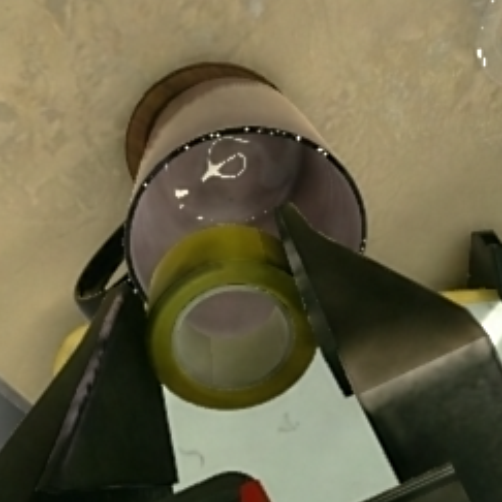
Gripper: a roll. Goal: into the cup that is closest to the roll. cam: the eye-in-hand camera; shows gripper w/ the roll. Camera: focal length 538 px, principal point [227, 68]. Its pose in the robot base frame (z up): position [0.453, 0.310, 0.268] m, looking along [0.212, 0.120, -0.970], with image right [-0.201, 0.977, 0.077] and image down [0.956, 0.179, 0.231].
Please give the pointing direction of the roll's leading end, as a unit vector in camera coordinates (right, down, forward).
[-0.07, -0.24, 0.97]

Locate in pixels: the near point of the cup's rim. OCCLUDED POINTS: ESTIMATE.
[230, 133]

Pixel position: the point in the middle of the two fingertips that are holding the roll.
[221, 285]

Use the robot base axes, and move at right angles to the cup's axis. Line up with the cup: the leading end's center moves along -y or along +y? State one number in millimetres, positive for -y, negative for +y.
-11

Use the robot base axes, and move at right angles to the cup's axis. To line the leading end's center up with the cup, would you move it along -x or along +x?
+x

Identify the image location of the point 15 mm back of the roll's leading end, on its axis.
[232, 331]

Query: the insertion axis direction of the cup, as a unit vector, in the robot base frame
[0.00, 0.00, -1.00]

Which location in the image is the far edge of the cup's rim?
[263, 337]

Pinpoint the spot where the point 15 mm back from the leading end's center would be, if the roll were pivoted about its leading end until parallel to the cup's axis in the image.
[232, 331]

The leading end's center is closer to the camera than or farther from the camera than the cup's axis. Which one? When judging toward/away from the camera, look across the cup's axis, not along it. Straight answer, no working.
closer

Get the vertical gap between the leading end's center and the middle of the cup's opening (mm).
38 mm

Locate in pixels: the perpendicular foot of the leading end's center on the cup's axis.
[261, 308]

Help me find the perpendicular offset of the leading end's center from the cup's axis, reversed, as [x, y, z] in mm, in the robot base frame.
[2.8, 10.8, 0.0]

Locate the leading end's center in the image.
[228, 296]

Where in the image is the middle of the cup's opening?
[247, 240]

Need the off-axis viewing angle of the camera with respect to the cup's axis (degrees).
32°

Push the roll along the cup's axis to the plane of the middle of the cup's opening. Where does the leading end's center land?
[220, 230]
